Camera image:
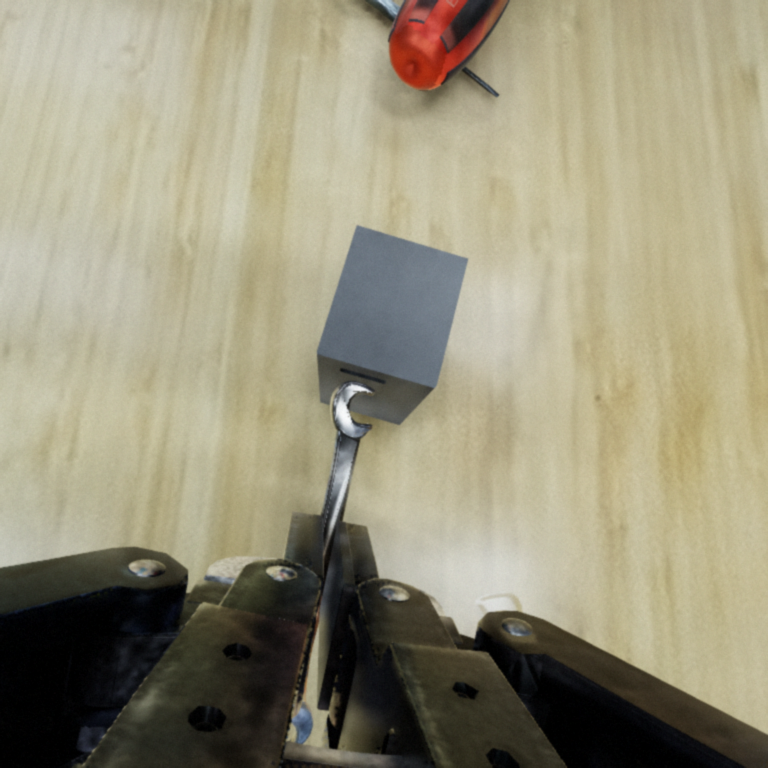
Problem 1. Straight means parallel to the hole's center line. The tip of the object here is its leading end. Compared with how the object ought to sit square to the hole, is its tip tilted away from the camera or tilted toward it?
Toward it
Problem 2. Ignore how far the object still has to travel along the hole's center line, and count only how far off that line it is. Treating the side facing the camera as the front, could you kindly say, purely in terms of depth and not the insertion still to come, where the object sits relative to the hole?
In front of it
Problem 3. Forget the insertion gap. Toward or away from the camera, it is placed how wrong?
Too much toward the camera
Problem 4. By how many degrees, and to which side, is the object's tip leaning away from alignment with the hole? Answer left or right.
4 degrees, left
